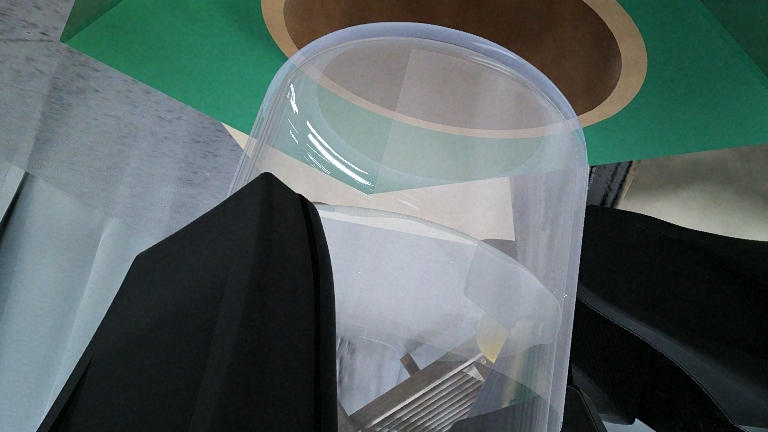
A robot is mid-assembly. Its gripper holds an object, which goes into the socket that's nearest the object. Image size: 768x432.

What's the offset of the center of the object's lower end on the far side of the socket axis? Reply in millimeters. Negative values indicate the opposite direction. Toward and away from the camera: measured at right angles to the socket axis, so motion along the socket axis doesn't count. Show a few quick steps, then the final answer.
Leading end at [428, 117], socket at [446, 55]
Gap along the axis ≈ 8.0 mm
Pushed straight in, it lands at [439, 67]
Its miss has a component of 12.6 px further from the camera
Scale that way ≈ 3.47 px/mm
Offset = 12.6 / 3.47 = 3.6 mm
=> 3.6

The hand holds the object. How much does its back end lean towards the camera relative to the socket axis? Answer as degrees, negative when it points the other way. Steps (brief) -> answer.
If it were straight, the object would be seen about 66° from end-on
It's seen about 55° from end-on
Its back end leans 66 - 55 = 11° nearer to the camera, so its leading end points further from the camera
=> 11

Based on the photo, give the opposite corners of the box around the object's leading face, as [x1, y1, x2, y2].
[290, 12, 575, 193]

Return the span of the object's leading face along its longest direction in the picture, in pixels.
289

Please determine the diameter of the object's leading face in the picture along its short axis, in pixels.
173

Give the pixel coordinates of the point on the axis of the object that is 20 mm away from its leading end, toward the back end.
[398, 242]

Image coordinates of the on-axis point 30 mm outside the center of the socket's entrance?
[399, 262]

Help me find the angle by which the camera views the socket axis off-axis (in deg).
61
